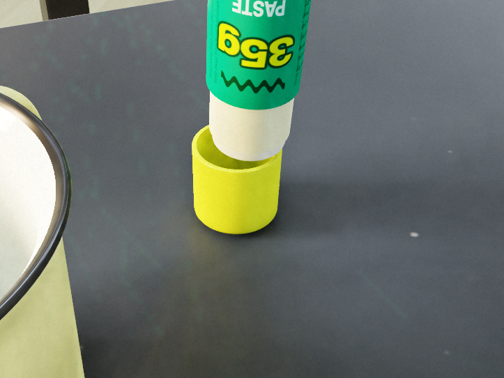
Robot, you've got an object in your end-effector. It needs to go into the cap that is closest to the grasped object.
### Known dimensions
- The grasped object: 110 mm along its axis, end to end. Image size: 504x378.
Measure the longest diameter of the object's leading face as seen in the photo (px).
73 px

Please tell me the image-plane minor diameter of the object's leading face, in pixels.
47 px

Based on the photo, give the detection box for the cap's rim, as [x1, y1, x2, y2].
[196, 121, 277, 169]

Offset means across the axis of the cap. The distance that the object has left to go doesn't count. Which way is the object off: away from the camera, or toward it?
away

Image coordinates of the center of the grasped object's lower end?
(248, 137)

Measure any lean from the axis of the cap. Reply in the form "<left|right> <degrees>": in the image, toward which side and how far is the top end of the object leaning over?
right 1.8

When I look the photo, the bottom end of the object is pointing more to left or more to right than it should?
left

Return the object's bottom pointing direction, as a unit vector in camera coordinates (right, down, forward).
[-0.06, 0.70, 0.71]

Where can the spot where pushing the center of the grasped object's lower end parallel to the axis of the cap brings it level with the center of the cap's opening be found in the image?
(248, 142)

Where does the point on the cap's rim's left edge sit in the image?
(196, 143)

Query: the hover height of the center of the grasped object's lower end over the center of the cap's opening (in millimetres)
2 mm

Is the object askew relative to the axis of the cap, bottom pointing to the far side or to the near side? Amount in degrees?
far side, 4.9°

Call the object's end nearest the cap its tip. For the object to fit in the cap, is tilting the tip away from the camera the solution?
No

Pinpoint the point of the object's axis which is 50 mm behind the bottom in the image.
(258, 5)

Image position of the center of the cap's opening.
(237, 144)
